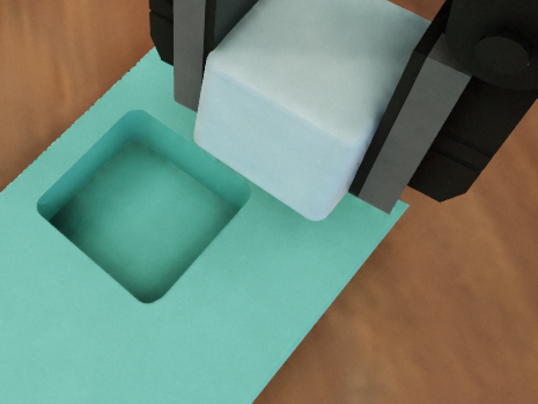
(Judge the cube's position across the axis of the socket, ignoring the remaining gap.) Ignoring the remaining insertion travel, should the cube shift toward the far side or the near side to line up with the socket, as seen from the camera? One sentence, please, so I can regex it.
It should shift toward the near side.

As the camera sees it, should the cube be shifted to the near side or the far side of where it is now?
the near side

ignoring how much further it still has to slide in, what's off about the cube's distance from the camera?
it's too far

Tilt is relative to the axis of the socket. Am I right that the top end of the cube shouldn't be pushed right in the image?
No

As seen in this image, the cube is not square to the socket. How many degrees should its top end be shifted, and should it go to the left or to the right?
4 degrees, to the right

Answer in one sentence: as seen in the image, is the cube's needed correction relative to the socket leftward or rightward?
Its needed correction is leftward.

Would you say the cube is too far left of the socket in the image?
No

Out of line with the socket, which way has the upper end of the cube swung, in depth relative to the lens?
Away from the lens

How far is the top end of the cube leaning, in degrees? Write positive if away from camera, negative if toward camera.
+3°

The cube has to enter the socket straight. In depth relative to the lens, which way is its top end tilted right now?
Away from the lens

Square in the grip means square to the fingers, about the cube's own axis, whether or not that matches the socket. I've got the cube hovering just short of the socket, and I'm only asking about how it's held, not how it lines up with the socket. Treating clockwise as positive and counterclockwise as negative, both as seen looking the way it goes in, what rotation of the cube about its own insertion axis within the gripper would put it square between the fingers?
-5°
